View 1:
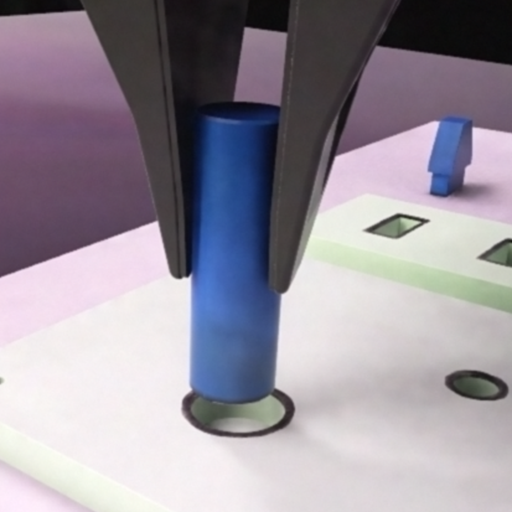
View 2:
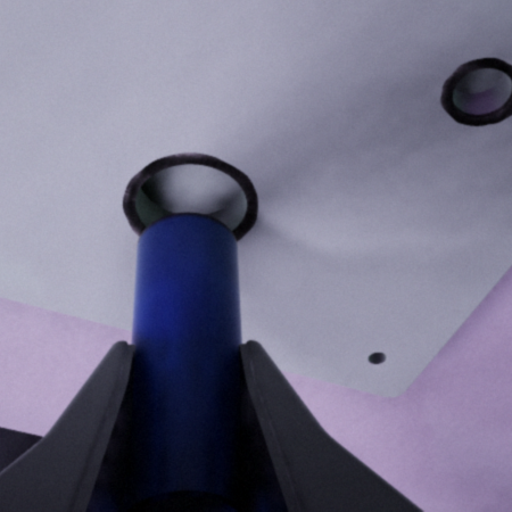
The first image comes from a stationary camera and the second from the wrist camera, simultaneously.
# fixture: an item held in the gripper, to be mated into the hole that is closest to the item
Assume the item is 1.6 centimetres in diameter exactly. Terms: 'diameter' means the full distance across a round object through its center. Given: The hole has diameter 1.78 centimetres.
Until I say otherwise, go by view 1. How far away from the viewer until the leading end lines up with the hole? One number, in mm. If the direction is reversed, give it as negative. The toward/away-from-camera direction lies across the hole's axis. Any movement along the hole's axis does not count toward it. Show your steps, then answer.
View 1: leading end at [232, 385], hole at [237, 407]
View 2: leading end at [187, 247], hole at [191, 207]
Let g be the gap along the axis, d the offset away from view 1's camera, and s the offset to the right in view 1
s ≈ -1.2 mm
In view 1 it looks 4.1 mm out along the axis: 0.86 g + 0.51 d = 4.1
In view 2 it looks 6.4 mm out along the axis: 0.67 g - 0.71 d - 0.2 s = 6.4
Solving: g = 6.4 mm, d = -2.7 mm
=> 2.7
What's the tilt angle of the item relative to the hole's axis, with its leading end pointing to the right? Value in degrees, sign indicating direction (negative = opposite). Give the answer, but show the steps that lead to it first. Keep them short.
Leading end at [232, 385]
30 mm back along its center line: [238, 230]
If it were straight, that would be at [236, 230]
The difference has a component of 2.7 px to the right
At about 5.89 px/mm, that's 2.7 / 5.89 = 0.5 mm
Its tail end leans asin(0.5 / 30) = 1° that way, so its leading end points to the left
=> -1
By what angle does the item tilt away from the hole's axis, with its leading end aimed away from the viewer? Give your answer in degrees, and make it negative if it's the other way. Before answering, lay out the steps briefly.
If it were straight, the item would be seen about 61° from end-on
It's seen about 61° from end-on
Its tail end leans 61 - 61 = 0°
=> 0
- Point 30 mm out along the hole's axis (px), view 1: [242, 260]
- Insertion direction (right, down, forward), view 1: [-0.01, 0.89, 0.46]
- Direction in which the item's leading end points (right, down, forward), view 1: [-0.03, 0.89, 0.45]
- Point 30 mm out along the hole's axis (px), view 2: [188, 351]
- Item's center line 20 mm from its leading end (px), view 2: [186, 343]
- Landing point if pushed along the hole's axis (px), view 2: [188, 220]
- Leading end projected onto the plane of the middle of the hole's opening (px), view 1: [231, 414]
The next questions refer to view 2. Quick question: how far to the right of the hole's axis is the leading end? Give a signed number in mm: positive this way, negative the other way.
-0.5
